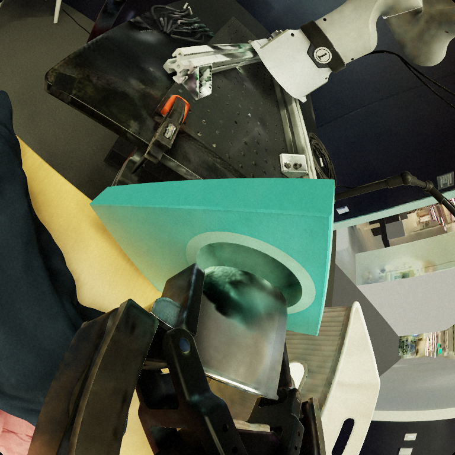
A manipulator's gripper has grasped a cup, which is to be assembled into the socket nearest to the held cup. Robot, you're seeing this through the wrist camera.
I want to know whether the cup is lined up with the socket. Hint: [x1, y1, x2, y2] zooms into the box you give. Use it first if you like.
[130, 170, 370, 410]
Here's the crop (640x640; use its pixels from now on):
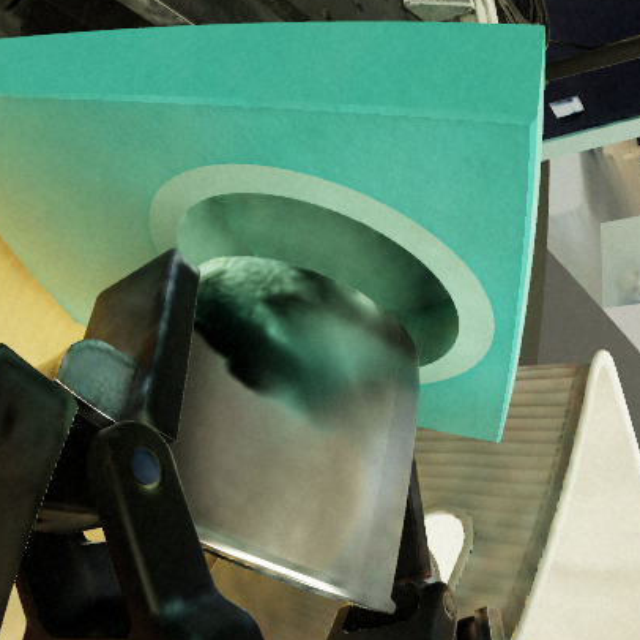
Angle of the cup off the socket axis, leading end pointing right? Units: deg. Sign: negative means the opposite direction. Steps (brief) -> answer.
Leading end at [301, 325]
50 mm back along its center line: [213, 523]
If it were straight, that would be at [207, 521]
The difference has a component of 6.4 px right
At about 4.91 px/mm, that's 6.4 / 4.91 = 1.3 mm
Its back end leans asin(1.3 / 50) = 1° that way, so its leading end points left
Answer: -1
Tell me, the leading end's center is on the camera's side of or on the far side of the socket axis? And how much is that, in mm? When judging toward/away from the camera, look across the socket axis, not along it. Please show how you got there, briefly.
Leading end at [301, 325], socket at [310, 297]
Gap along the axis ≈ 2.9 mm
Pushed straight in, it lands at [305, 315]
Its miss has a component of 18.9 px away from the camera
Scale that way ≈ 1.94 px/mm
Offset = 18.9 / 1.94 = 9.7 mm
Answer: far side, 9.7 mm
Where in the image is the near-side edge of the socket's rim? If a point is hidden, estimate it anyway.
[345, 215]
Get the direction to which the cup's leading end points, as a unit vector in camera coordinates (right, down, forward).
[0.38, -0.69, 0.61]
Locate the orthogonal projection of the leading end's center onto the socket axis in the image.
[306, 307]
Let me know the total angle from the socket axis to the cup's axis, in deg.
2°
